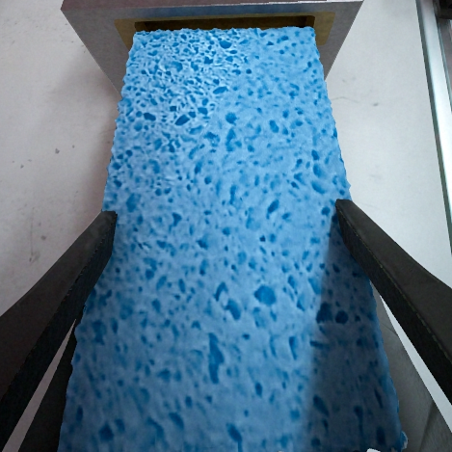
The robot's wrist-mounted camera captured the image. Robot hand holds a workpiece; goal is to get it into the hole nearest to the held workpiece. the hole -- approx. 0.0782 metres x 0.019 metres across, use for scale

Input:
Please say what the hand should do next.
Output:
It's lined up and straight, so slide it straight in.
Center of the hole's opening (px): [225, 33]
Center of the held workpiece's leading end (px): [224, 38]
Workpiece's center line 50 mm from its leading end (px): [227, 147]
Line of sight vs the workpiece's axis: 50°
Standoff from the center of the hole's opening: 3.0 mm
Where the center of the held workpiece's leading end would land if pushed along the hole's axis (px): [224, 33]
